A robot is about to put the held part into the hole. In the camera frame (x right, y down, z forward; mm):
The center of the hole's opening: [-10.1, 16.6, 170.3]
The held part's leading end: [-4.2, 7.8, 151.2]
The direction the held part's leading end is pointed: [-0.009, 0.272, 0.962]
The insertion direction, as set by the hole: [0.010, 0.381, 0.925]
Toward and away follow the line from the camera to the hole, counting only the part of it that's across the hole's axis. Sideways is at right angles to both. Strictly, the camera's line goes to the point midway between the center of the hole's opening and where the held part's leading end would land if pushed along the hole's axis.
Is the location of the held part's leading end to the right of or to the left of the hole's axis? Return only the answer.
Right

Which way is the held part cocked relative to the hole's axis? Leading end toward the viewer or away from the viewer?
Away

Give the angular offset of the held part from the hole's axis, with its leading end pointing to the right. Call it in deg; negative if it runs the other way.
0
